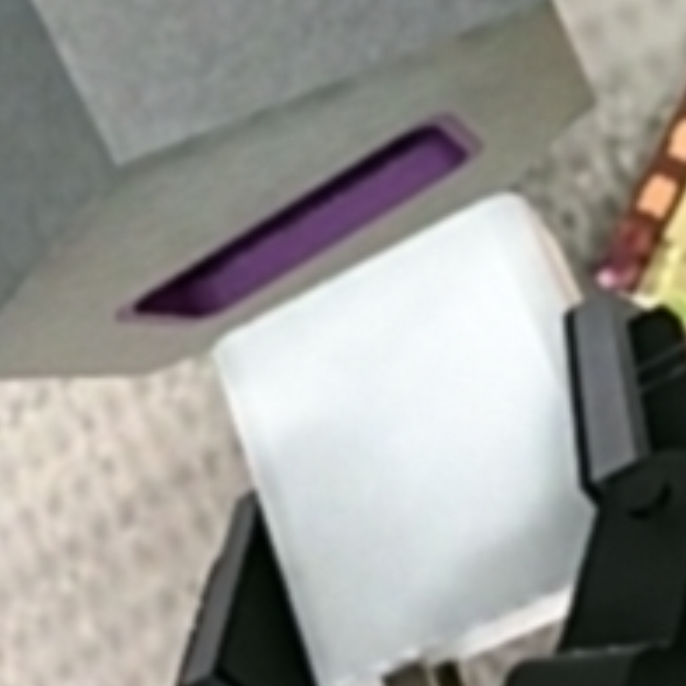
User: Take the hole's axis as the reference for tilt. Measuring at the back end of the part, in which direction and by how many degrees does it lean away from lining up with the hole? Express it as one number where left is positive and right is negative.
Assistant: +7°
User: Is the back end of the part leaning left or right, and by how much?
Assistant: Left, 7°
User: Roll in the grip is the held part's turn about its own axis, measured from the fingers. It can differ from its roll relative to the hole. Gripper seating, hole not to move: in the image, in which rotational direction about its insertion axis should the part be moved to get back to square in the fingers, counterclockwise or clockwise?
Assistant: Counterclockwise
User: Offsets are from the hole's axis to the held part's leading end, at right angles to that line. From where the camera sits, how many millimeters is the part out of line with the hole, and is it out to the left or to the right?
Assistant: 6.2 mm, to the right
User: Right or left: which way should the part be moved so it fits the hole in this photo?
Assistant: left
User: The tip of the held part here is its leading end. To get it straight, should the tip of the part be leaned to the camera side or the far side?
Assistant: Lean it 14° to the camera side.
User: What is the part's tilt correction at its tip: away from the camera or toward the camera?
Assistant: The tip needs 14° toward the camera.
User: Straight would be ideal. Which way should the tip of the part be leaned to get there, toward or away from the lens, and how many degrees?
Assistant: Toward the lens, 14°
